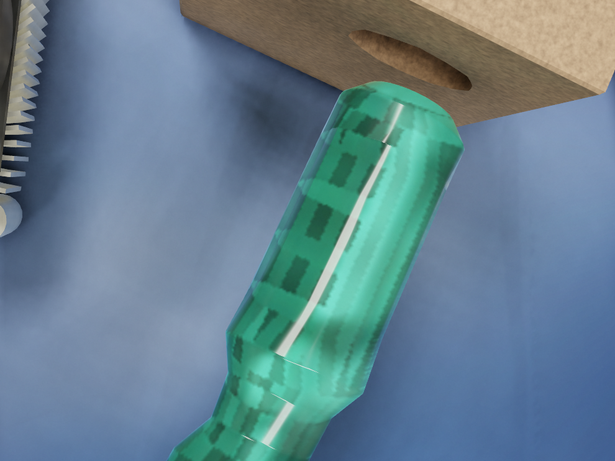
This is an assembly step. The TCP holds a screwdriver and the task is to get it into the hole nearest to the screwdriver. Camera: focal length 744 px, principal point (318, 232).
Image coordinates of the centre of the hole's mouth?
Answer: (412, 61)

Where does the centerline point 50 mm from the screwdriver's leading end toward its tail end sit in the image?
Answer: (298, 360)

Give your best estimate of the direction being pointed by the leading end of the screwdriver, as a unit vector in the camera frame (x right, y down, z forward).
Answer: [0.40, -0.90, 0.15]

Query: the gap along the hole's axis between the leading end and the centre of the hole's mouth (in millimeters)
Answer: 9.4 mm

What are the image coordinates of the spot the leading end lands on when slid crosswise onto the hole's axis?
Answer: (393, 106)

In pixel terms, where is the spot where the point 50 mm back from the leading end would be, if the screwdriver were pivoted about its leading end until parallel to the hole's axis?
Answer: (302, 357)

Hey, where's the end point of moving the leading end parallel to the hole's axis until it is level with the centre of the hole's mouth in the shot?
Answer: (430, 56)

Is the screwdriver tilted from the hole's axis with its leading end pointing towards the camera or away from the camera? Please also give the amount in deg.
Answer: away, 8.3°

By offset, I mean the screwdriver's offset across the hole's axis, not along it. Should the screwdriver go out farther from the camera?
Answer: Yes

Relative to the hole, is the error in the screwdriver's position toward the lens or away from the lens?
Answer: Toward the lens
